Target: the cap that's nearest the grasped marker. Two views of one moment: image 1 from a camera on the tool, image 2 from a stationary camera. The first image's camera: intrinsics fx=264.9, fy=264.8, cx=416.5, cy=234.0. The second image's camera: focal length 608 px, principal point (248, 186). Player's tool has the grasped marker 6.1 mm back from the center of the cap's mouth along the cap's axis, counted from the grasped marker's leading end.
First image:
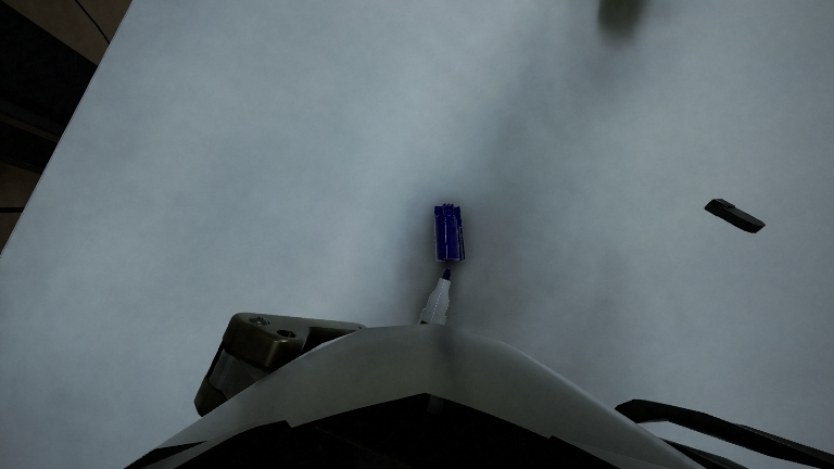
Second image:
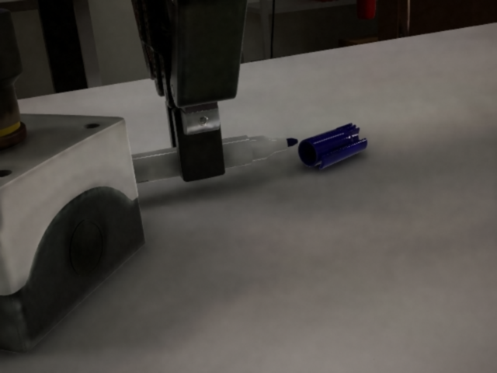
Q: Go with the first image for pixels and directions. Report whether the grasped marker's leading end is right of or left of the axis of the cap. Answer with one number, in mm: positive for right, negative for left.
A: +0.3
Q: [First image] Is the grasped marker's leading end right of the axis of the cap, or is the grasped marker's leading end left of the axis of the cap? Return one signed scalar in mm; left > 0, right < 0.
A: -0.3
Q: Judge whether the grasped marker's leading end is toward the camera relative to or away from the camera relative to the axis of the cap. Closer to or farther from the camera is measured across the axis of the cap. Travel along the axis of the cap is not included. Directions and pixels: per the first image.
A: Toward
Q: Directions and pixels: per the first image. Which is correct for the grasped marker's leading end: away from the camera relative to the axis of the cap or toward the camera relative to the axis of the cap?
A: Toward
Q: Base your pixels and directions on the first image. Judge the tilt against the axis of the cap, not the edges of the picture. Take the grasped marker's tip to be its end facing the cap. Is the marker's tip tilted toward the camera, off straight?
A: No.
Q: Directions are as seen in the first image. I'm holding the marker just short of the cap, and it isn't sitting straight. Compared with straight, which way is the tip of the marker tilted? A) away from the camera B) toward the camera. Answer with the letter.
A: A
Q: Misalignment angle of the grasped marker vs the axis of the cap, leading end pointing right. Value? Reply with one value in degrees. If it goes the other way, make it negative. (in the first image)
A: +21.0
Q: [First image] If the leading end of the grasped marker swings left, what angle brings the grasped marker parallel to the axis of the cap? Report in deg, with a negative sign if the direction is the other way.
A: +21.0
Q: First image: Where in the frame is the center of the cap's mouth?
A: (447, 260)
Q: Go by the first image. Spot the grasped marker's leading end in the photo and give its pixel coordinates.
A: (448, 268)
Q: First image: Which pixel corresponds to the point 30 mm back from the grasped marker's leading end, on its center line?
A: (434, 315)
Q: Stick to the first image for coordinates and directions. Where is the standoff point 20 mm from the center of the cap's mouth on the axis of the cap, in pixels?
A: (449, 290)
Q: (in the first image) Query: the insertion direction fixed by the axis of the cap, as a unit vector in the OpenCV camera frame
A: [-0.04, -0.98, 0.19]
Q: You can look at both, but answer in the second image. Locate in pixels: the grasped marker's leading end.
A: (298, 140)
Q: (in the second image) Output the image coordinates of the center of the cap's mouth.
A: (307, 153)
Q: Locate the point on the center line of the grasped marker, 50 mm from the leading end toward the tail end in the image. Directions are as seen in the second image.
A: (208, 156)
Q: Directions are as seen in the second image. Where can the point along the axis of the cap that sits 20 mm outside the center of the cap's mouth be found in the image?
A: (280, 163)
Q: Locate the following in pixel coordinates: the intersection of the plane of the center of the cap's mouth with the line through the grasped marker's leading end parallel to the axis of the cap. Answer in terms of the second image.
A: (306, 138)
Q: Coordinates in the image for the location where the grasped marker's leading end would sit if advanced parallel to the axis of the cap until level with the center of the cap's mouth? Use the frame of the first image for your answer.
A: (448, 258)
